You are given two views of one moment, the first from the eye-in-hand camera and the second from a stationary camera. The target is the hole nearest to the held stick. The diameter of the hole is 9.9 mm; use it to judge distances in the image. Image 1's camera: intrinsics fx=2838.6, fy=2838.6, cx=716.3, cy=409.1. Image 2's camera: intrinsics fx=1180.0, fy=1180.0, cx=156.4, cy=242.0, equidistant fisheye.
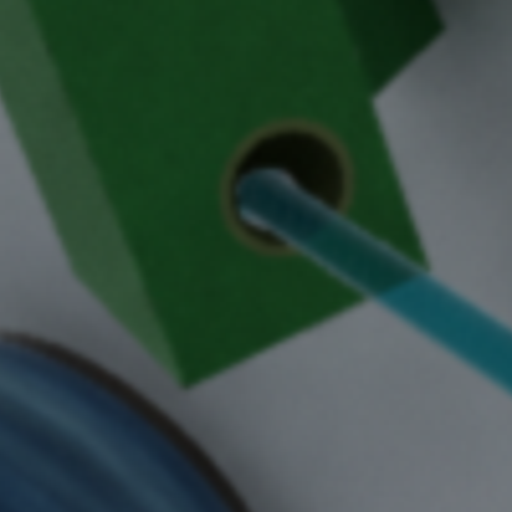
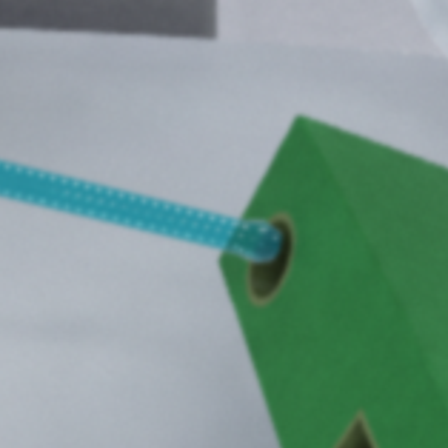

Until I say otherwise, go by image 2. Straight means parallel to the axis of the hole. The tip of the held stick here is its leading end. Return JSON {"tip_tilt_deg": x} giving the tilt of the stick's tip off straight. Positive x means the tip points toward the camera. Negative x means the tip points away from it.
{"tip_tilt_deg": 2}
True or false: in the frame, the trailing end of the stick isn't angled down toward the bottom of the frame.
False
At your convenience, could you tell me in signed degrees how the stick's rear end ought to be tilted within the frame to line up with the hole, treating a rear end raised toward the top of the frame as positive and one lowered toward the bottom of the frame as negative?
+3°
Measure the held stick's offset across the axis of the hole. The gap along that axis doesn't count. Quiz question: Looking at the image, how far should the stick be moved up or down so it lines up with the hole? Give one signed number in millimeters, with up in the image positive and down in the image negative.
-2 mm
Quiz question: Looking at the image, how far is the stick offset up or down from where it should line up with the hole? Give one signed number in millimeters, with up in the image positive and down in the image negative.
+2 mm
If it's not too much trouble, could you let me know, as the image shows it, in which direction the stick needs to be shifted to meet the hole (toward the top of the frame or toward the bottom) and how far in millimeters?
Toward the bottom of the frame, 2 mm
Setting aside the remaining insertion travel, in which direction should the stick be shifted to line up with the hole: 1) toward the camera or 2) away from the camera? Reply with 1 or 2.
2
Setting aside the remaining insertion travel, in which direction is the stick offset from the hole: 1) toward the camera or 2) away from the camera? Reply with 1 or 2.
1
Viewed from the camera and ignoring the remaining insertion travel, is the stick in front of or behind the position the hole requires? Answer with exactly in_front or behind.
in_front
